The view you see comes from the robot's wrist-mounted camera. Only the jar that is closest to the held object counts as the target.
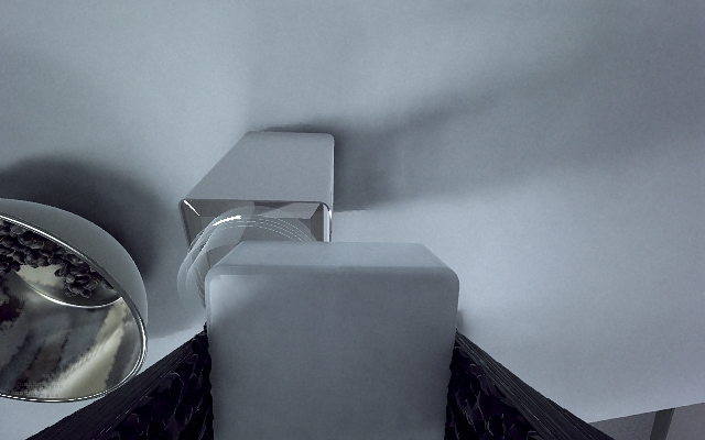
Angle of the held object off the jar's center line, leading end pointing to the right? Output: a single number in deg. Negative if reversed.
3

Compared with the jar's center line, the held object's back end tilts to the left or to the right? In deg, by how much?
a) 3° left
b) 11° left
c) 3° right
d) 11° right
a

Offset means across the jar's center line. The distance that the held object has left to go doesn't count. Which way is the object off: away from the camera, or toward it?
toward

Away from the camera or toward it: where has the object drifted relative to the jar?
Toward it

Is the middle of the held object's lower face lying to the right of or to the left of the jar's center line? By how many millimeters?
Right, 30.4 mm

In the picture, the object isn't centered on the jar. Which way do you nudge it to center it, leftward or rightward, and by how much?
Leftward, 30.4 mm

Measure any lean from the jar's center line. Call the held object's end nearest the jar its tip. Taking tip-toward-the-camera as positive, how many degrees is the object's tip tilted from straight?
-19 degrees

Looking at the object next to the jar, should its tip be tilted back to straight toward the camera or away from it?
Its tip should be tilted back toward the camera.

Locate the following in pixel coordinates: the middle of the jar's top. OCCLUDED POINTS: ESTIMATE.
(249, 294)

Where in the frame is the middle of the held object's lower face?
(333, 333)

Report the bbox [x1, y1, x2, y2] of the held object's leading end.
[233, 239, 433, 416]

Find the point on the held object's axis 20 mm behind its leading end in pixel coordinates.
(332, 373)

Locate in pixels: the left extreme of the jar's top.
(176, 283)

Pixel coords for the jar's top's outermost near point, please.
(255, 237)

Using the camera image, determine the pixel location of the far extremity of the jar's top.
(244, 341)

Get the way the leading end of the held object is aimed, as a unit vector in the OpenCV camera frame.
[-0.05, -0.18, 0.98]

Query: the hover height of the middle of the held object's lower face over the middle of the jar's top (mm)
22.3 mm

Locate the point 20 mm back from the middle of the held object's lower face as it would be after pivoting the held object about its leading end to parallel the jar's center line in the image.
(332, 393)

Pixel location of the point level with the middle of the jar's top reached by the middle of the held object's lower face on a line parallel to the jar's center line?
(334, 285)

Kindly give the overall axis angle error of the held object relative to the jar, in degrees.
19°
